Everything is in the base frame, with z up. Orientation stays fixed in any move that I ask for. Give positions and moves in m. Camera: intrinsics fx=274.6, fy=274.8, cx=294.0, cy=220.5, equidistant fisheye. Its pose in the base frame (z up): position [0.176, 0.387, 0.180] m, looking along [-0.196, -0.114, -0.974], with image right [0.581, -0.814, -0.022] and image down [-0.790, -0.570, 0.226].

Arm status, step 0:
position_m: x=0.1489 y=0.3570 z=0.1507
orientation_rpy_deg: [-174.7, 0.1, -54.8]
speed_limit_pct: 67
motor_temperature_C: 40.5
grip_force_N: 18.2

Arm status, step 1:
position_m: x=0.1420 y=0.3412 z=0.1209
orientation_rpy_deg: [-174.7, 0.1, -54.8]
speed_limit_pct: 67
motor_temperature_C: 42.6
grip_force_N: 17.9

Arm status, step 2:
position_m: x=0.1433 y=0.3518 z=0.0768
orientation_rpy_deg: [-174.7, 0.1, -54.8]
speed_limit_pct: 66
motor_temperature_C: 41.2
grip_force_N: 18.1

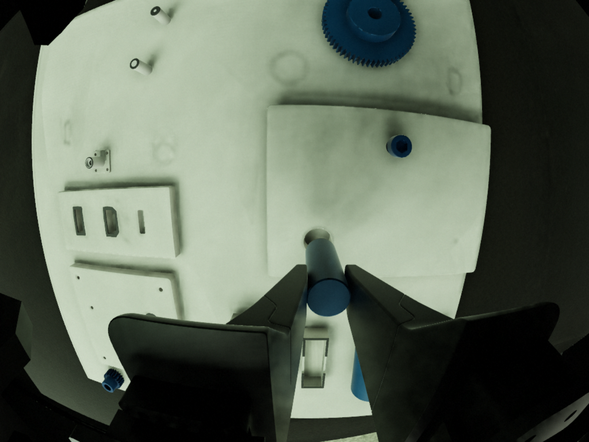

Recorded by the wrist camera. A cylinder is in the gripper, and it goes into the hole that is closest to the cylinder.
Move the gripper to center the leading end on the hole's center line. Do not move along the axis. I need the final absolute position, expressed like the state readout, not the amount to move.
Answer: x=0.1419 y=0.3506 z=0.0768

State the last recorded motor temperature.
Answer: 41.2 C

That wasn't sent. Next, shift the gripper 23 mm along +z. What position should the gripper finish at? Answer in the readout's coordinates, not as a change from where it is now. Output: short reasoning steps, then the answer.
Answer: Now at x=0.1433 y=0.3518 z=0.0768
Move by x=0.0000 y=0.0000 z=0.0230
x: 0.1433 + 0.0000 = 0.1433
y: 0.3518 + 0.0000 = 0.3518
z: 0.0768 + 0.0230 = 0.0998
=> x=0.1433 y=0.3518 z=0.0998
